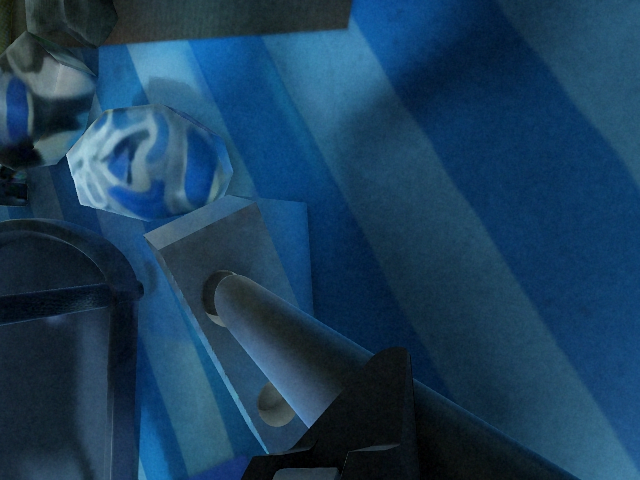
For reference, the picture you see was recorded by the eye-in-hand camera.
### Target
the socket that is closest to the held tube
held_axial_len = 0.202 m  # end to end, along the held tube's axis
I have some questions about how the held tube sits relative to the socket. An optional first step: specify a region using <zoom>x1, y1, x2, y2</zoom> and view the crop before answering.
<zoom>160, 190, 450, 480</zoom>
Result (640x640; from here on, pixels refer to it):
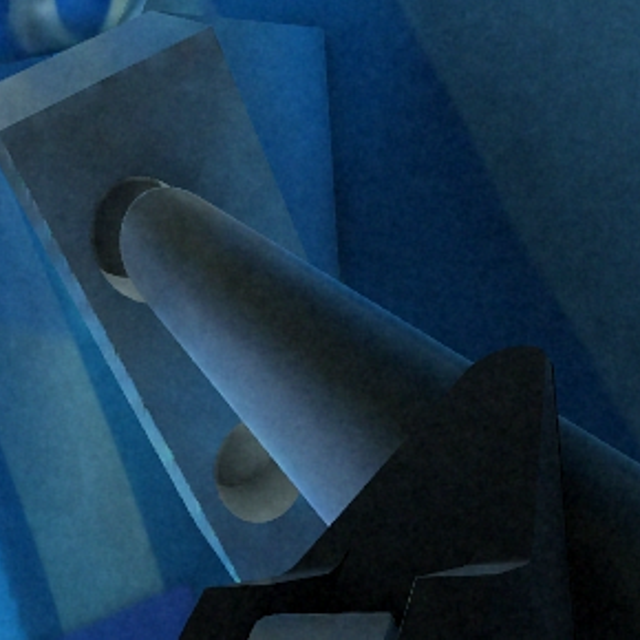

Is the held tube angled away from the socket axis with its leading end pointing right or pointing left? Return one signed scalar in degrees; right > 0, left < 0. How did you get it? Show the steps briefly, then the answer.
Leading end at (179, 254)
50 mm back along its center line: (249, 315)
If it were straight, that would be at (282, 341)
The difference has a component of 31.2 px left
At about 5.24 px/mm, that's 31.2 / 5.24 = 6.0 mm
Its rear end leans asin(6.0 / 50) = 7° that way, so its leading end points right
Answer: +7

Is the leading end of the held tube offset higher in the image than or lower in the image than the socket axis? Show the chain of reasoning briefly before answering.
Leading end at (179, 254), socket at (147, 241)
Gap along the axis ≈ 16.2 mm
Pushed straight in, it lands at (154, 233)
Its miss has a component of 6.4 px up in the image
Scale that way ≈ 3.93 px/mm
Offset = 6.4 / 3.93 = 1.6 mm
Answer: Higher

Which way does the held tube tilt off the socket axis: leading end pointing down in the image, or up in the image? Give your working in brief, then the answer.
Leading end at (179, 254)
50 mm back along its center line: (249, 315)
If it were straight, that would be at (282, 341)
The difference has a component of 32.1 px up in the image
At about 5.22 px/mm, that's 32.1 / 5.22 = 6.1 mm
Its rear end leans asin(6.1 / 50) = 7° that way, so its leading end points down in the image
Answer: Down

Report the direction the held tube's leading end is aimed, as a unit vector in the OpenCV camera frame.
[-0.42, -0.07, 0.90]

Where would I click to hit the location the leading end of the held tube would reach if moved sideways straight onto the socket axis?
(172, 262)

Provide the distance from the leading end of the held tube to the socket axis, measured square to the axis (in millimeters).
2.5
